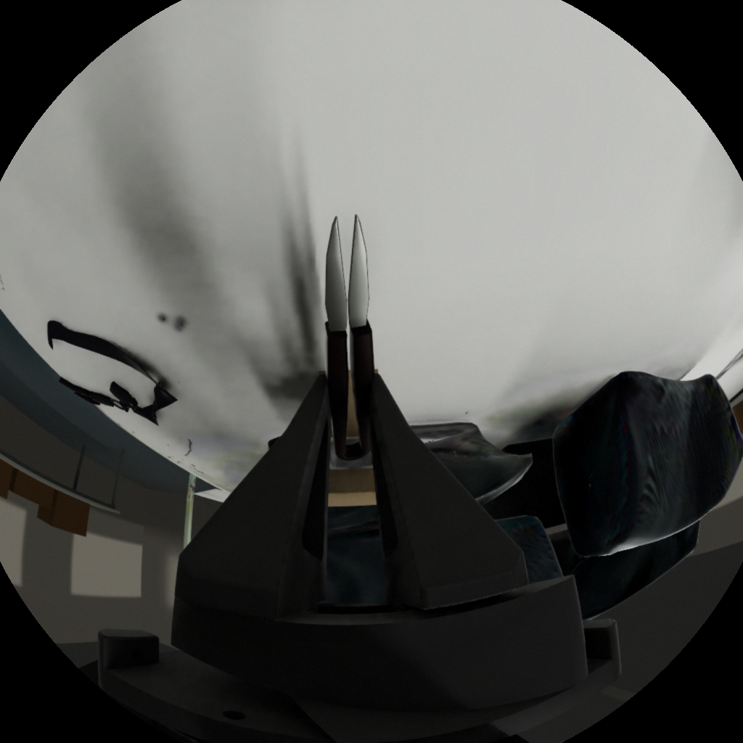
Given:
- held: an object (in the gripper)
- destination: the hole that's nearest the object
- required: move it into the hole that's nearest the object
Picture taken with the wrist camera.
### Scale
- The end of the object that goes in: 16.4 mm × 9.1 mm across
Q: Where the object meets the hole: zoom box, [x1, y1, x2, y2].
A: [310, 340, 450, 480]
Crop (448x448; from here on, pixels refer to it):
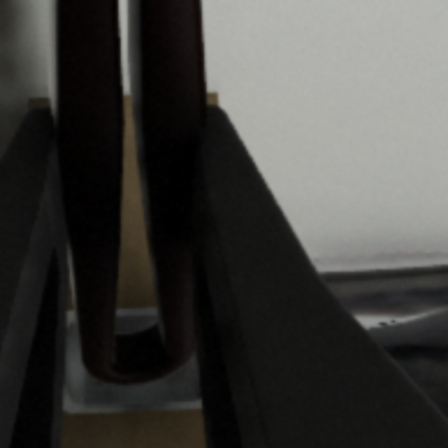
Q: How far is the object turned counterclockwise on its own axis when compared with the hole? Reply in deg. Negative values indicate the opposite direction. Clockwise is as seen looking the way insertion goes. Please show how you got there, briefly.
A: Across its leading end, its midline runs from [108, 370] to [166, 360]
Matched to the hole, that would run from [107, 366] to [166, 364]
So it's rolled about 9° counterclockwise
Final answer: 9
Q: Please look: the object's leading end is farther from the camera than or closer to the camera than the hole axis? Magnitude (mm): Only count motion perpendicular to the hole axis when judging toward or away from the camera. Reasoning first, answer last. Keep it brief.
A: Leading end at [137, 365], hole at [136, 358]
Gap along the axis ≈ 3.7 mm
Pushed straight in, it lands at [137, 373]
Its miss has a component of 14.4 px closer to the camera
Scale that way ≈ 6.05 px/mm
Offset = 14.4 / 6.05 = 2.4 mm
Final answer: Closer, 2.4 mm
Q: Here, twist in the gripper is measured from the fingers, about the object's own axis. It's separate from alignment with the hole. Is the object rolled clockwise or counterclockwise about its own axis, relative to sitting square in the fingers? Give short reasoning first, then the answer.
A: Across its leading end, its midline runs from [108, 370] to [166, 360]
Square in the fingers, that would run from [107, 365] to [167, 364]
So it's rolled about 10° counterclockwise
Final answer: Counterclockwise
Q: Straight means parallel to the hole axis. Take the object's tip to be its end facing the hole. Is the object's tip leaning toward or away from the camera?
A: It's leaning toward the camera.
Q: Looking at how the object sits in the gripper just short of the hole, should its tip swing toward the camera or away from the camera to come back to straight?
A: Its tip should swing 10° away from the camera.
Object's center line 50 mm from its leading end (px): [127, 135]
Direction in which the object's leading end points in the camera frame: [-0.03, 0.72, 0.69]
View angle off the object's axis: 30 degrees
